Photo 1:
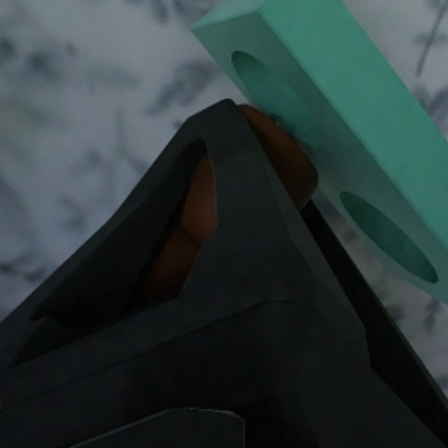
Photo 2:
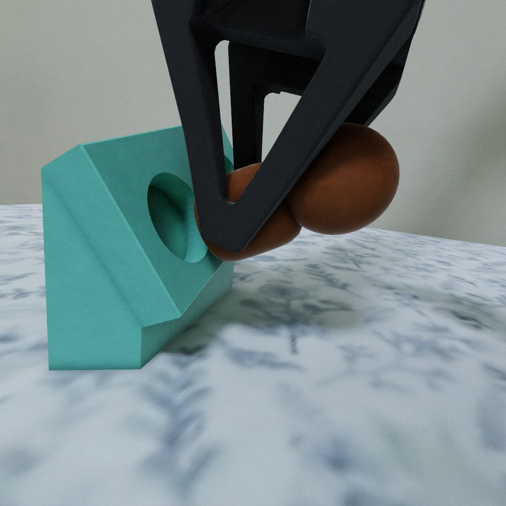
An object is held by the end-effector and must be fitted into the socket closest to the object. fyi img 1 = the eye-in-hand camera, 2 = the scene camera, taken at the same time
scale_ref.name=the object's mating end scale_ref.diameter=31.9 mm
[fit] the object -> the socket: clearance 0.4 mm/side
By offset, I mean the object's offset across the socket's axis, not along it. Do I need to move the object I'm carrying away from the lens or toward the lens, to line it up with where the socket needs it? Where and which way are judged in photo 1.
I need to move it toward the lens.

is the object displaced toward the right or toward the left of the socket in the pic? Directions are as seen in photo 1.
toward the right

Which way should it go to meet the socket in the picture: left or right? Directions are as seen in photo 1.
Left

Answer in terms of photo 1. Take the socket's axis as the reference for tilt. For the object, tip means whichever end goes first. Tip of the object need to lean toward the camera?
No

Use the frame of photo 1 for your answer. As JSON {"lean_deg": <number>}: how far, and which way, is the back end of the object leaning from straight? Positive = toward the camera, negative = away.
{"lean_deg": -2}

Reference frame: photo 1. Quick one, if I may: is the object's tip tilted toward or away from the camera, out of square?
Toward
